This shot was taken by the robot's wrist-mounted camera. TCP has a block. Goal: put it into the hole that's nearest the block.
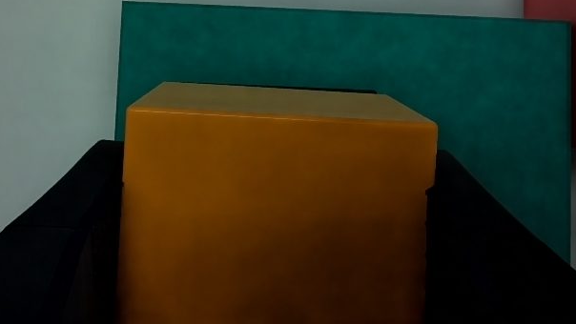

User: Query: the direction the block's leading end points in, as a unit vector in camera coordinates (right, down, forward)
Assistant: [0.02, -0.04, 1.00]

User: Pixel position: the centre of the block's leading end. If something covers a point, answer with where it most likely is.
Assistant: x=269, y=199

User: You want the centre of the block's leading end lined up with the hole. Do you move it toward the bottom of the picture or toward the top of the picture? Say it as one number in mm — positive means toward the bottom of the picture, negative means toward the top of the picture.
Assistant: -0.3

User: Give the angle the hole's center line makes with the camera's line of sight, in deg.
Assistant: 5.8

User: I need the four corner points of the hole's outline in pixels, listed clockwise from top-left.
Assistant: x=164, y=81, x=377, y=90, x=372, y=307, x=153, y=299

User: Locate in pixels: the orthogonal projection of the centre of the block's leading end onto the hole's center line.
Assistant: x=270, y=197

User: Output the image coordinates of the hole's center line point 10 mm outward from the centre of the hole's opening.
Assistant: x=270, y=197

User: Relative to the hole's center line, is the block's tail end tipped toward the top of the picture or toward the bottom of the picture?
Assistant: down

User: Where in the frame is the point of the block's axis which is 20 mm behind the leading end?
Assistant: x=270, y=228

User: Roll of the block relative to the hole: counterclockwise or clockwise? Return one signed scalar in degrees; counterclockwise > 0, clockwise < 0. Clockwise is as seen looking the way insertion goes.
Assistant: -0.9

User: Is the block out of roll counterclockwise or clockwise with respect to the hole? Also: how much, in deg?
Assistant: 0.9° clockwise

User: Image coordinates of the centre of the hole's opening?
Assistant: x=267, y=193

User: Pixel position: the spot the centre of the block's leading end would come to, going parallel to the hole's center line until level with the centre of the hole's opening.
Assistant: x=266, y=194

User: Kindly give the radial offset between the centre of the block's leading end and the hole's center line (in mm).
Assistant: 0.4
